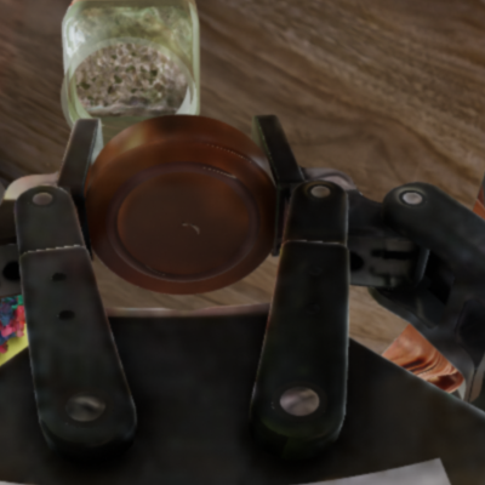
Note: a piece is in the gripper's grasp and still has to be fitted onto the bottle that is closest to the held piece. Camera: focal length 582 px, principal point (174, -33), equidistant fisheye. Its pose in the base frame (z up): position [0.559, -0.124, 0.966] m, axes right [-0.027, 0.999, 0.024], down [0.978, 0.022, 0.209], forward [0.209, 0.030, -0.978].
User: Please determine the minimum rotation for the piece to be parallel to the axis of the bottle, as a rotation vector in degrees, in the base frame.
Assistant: [-1, 1, 0]
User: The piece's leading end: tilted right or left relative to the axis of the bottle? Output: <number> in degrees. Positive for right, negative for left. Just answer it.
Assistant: 0.5
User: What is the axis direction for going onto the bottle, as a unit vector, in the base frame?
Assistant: [0.00, 0.00, -1.00]
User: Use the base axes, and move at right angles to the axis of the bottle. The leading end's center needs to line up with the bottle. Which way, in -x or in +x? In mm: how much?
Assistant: -x, 10.5 mm
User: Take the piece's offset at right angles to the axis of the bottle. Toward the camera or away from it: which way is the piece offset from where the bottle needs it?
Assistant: Away
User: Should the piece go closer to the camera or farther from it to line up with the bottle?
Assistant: Closer
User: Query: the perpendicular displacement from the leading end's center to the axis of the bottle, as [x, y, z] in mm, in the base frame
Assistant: [-10.5, -14.2, 0.0]
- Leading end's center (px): (181, 196)
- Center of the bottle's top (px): (128, 101)
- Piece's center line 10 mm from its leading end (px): (182, 220)
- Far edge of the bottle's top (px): (128, 160)
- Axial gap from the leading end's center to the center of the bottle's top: 31.7 mm
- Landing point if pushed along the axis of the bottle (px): (177, 134)
